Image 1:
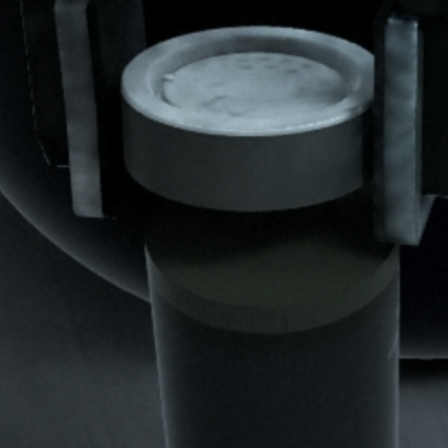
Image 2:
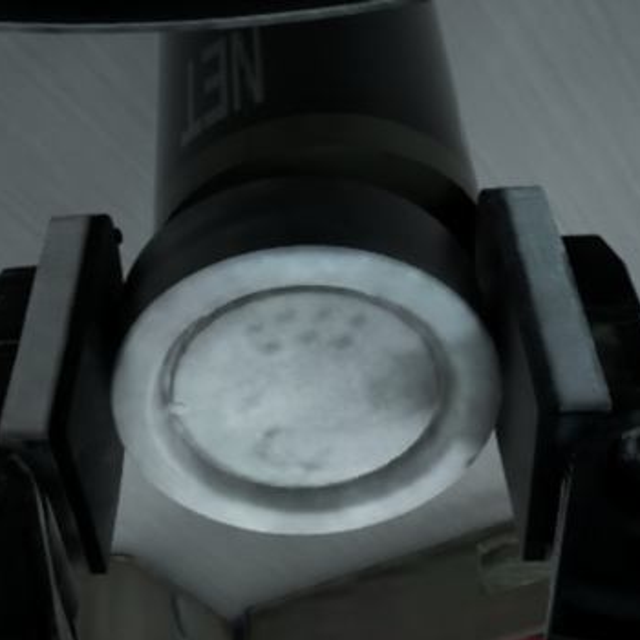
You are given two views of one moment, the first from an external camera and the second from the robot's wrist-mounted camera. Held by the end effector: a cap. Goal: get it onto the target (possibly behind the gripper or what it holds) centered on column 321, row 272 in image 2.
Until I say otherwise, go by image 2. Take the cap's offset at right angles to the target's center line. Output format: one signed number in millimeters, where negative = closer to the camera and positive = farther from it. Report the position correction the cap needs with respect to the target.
3.3

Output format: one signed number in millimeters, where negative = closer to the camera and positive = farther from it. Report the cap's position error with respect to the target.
-3.3

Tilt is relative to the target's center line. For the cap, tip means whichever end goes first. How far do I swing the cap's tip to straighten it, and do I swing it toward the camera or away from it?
10°, toward the camera

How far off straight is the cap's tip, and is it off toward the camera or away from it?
10°, away from the camera

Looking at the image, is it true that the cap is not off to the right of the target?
Yes
